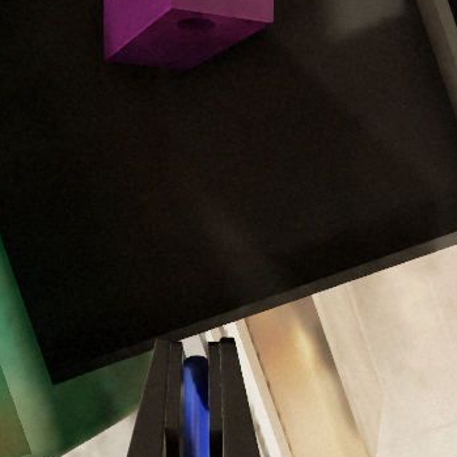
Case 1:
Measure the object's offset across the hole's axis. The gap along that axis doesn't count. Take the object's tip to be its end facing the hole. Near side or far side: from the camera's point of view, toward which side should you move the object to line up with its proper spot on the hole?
Near side
